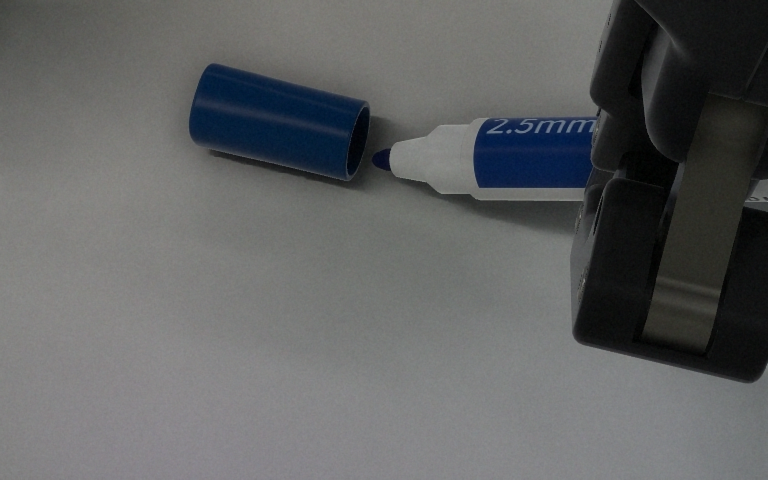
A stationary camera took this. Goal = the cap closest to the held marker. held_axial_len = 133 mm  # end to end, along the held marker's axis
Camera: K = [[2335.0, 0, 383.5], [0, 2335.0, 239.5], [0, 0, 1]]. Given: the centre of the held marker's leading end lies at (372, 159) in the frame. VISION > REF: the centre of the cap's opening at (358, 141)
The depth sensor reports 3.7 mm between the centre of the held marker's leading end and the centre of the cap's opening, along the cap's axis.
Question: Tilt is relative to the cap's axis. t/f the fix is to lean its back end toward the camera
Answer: false
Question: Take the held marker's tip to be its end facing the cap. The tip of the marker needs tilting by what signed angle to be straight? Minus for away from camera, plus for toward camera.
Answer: +21°
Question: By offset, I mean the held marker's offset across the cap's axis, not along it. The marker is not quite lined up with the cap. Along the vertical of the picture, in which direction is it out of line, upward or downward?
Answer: Downward
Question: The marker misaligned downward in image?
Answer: Yes
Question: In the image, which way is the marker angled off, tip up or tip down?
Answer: Tip down
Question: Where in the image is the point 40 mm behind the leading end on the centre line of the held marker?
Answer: (555, 158)
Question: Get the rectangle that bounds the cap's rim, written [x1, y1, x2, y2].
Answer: [347, 106, 369, 175]
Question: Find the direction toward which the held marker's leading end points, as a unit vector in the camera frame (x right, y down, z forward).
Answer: [-0.85, -0.01, 0.52]
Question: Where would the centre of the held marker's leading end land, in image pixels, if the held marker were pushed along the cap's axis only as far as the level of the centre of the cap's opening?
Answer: (354, 155)
